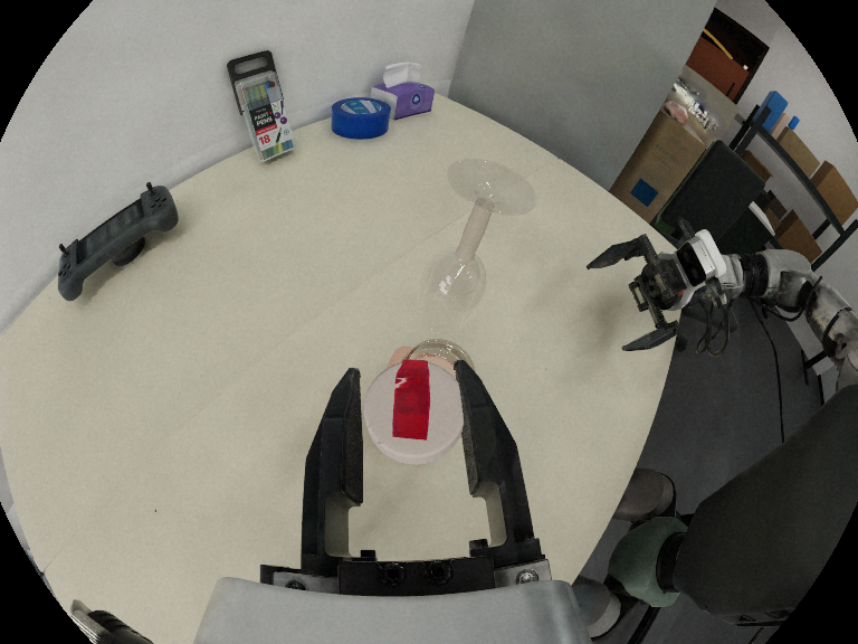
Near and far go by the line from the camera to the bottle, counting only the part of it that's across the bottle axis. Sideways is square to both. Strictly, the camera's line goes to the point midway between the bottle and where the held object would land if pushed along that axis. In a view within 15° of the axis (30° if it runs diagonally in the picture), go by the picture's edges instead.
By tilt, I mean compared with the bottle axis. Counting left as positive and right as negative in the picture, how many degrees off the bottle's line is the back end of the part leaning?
8.5°
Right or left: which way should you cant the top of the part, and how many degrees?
Right, 8.5 degrees
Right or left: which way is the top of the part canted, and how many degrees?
Left, 8.5 degrees
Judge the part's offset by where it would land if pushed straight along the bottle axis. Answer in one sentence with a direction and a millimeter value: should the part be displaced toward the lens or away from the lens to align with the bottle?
It should be displaced 28.0 mm away from the lens.
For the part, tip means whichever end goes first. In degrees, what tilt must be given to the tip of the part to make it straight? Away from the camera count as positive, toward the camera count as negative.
-5.1°
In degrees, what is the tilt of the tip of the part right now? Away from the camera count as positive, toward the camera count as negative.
+5.1°
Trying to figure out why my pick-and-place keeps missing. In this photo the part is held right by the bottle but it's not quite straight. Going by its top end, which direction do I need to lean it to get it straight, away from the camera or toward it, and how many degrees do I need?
Away from the camera, 5.1°
